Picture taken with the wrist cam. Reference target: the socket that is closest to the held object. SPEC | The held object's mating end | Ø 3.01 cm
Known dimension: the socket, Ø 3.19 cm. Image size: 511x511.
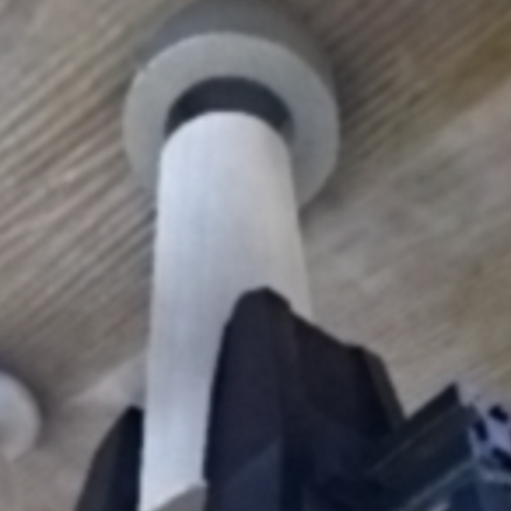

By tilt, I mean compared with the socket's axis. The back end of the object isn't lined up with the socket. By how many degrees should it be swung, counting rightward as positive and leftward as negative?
-6°

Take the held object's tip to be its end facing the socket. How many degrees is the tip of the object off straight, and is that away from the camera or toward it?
7°, toward the camera

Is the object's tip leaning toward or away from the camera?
It's leaning toward the camera.

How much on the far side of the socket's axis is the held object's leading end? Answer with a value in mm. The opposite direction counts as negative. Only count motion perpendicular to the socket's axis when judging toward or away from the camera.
+3

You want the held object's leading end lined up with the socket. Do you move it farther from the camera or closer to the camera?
Closer
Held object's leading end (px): (224, 165)
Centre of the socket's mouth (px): (229, 136)
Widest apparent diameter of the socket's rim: 132 px
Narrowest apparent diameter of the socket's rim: 117 px
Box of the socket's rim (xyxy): [163, 75, 296, 193]
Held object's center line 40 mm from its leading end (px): (230, 286)
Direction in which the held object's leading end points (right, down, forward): [-0.02, -0.56, 0.83]
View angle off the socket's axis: 27°
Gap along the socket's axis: 8 mm
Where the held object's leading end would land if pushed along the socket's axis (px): (226, 149)
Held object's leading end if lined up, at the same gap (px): (227, 152)
